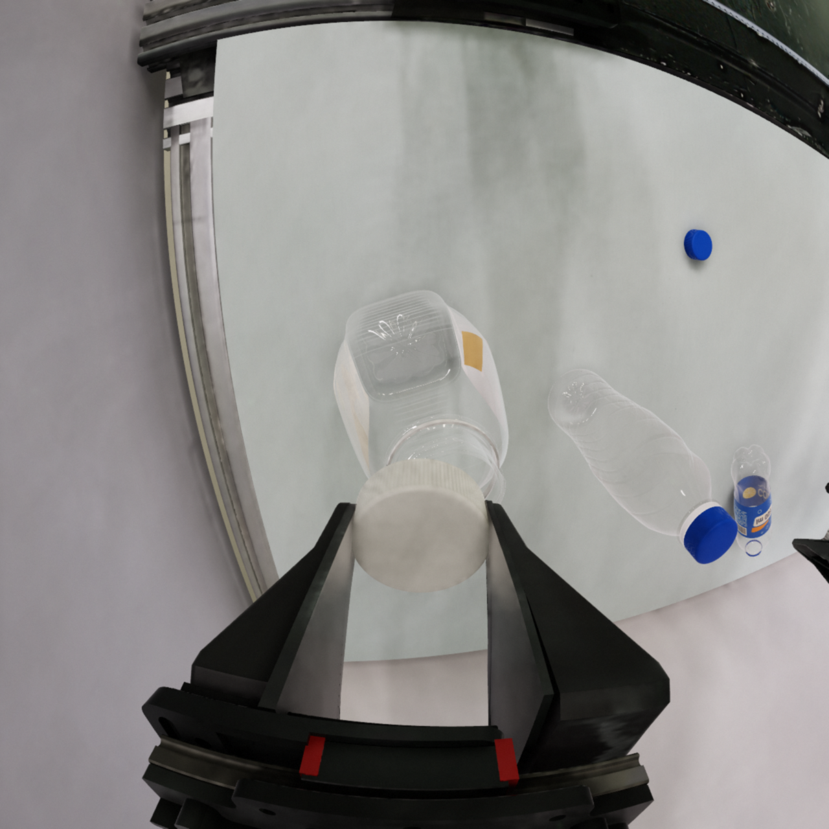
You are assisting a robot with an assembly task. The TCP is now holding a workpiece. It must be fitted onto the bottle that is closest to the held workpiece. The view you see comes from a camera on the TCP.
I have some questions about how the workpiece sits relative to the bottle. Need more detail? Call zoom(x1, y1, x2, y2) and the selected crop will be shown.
zoom(240, 340, 570, 670)
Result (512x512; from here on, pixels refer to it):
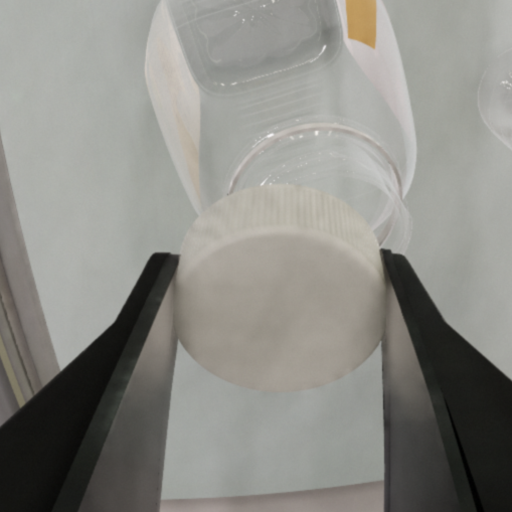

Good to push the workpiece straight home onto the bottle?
No. Swing the workpiece's back end 7° to the right and 3° further from the camera, pivoting on its leading end. Move the workpiece 11.2 mm to the right. Then guide it straight on.

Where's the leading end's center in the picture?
[280, 272]

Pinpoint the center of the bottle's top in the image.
[327, 245]

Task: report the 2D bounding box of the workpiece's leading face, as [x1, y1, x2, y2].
[178, 183, 381, 345]

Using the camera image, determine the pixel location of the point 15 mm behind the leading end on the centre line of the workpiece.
[279, 318]

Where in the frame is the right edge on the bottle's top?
[410, 223]

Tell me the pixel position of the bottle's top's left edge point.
[244, 265]

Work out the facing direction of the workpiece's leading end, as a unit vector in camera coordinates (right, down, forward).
[0.02, -0.38, 0.92]

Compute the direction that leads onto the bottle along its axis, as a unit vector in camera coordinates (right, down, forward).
[-0.10, -0.40, 0.91]

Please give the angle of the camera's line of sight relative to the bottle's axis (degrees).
37°

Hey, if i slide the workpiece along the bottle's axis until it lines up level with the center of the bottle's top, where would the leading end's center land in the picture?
[277, 256]
